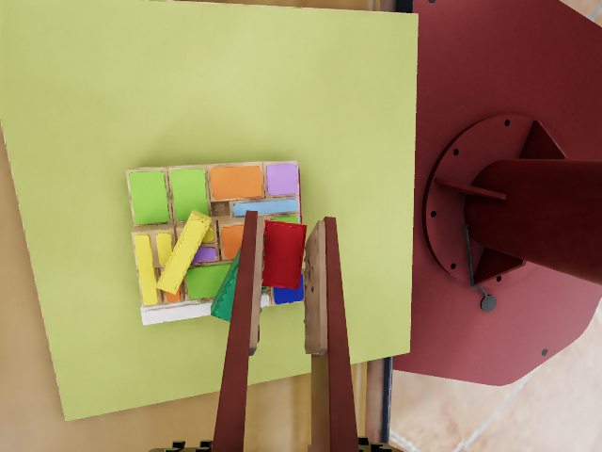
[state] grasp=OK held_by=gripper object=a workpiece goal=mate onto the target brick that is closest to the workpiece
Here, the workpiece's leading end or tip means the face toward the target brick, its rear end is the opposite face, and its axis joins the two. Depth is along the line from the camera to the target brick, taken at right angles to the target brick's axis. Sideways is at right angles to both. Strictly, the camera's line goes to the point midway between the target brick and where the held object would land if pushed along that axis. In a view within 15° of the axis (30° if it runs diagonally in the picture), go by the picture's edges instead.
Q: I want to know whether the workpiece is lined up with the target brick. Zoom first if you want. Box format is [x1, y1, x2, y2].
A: [150, 60, 420, 330]
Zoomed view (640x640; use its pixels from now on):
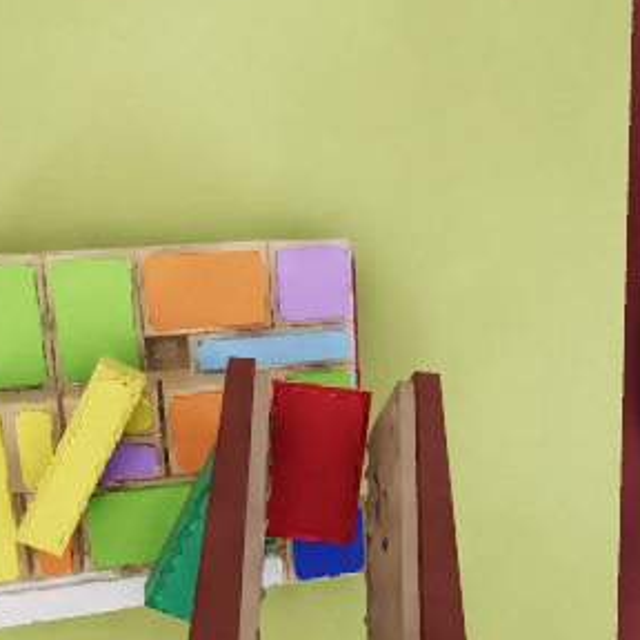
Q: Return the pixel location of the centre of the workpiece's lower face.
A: (307, 455)
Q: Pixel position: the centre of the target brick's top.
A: (228, 544)
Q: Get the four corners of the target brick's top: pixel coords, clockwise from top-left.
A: (230, 450), (302, 482), (226, 634), (152, 607)
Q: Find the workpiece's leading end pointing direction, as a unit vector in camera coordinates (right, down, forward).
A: [-0.14, -0.06, 0.99]
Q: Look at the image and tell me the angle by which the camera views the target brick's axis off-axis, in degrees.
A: 22
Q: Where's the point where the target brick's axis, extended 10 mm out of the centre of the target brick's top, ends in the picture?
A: (234, 567)
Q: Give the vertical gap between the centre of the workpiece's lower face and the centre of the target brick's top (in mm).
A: 4.7
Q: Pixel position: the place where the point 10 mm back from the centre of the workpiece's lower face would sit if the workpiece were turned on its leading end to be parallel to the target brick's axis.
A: (319, 472)
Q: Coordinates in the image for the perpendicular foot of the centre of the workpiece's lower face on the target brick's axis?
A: (230, 554)
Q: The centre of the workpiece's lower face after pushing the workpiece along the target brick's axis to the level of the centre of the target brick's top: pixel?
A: (302, 448)
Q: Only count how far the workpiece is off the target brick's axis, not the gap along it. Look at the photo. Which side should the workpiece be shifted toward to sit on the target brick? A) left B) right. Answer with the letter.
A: A
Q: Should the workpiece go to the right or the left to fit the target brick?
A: It should go to the left.
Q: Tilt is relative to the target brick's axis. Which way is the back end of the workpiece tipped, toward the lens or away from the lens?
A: Toward the lens
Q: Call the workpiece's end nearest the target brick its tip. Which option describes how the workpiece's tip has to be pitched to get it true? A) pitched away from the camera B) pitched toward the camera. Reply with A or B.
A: B
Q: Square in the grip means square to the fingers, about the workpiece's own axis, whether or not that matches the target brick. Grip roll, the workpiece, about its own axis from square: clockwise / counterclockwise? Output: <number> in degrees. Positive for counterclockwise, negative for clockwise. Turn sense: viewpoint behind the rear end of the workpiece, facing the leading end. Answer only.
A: -2
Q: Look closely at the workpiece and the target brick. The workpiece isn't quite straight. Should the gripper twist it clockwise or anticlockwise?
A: clockwise
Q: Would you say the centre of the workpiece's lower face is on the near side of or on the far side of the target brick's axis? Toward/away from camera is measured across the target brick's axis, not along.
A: Near side
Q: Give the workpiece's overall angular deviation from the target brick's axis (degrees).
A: 10
